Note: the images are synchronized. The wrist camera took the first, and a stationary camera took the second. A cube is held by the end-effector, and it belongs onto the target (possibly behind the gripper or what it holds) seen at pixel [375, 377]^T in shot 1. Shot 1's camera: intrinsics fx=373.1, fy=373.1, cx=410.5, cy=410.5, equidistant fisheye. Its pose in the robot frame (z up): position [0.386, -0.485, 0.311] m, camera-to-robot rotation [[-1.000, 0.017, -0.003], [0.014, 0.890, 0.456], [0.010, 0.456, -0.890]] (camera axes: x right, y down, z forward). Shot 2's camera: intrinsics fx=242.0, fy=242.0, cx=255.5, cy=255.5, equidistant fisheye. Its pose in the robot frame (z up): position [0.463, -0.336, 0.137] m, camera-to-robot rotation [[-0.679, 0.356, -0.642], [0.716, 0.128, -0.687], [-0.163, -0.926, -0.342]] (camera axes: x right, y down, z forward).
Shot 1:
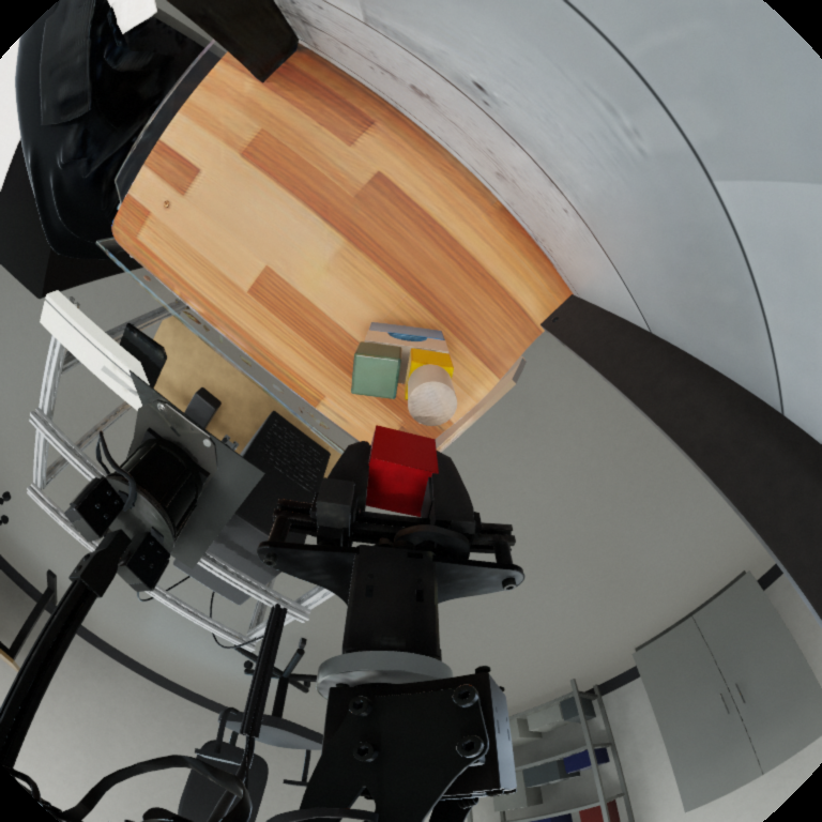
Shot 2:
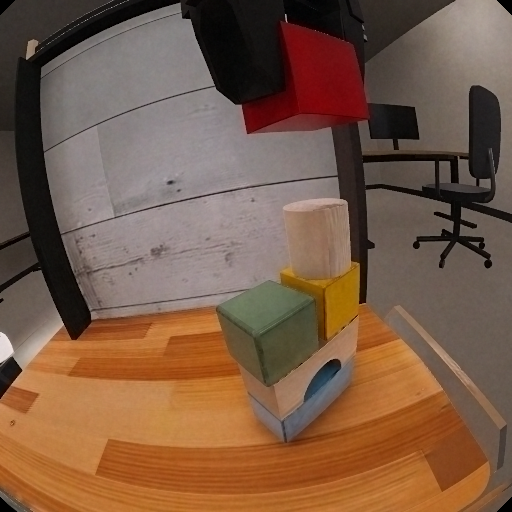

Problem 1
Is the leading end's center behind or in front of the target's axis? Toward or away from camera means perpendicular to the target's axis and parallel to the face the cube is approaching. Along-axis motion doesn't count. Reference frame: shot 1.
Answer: behind

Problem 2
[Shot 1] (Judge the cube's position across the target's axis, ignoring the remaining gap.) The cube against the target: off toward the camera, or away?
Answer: away

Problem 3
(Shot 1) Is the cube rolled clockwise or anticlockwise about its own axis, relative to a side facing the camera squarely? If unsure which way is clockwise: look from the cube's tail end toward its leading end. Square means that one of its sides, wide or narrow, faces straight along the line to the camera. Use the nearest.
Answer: clockwise

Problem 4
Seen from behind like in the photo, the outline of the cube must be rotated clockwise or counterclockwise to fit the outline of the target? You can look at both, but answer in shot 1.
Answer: counterclockwise

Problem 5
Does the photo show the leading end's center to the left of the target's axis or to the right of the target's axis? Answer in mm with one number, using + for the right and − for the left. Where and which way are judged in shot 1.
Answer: 18.3

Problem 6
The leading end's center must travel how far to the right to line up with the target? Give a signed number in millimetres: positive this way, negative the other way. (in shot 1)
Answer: -18.3

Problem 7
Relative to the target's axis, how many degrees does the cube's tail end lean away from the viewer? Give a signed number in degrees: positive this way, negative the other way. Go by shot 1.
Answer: 0.2

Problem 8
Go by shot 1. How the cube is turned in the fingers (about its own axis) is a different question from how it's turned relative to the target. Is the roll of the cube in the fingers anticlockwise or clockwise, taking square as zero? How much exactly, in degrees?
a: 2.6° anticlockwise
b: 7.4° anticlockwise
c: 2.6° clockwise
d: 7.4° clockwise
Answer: d
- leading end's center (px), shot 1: (398, 454)
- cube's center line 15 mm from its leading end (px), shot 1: (397, 471)
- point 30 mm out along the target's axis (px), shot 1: (371, 397)
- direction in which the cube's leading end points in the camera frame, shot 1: [0.00, -0.46, 0.89]
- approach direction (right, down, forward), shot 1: [-0.01, -0.46, 0.89]
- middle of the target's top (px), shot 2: (263, 301)
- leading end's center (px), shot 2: (308, 124)
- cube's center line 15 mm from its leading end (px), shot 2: (300, 82)
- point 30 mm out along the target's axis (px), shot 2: (250, 226)
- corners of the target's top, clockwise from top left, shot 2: (213, 304), (269, 277), (317, 295), (255, 335)
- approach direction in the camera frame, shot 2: [0.16, 0.93, 0.34]
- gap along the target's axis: 61.7 mm
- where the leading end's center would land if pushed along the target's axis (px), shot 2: (325, 292)
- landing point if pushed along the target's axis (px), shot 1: (400, 402)

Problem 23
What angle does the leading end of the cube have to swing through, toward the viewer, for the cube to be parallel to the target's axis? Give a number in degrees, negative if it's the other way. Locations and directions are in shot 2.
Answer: 0.6
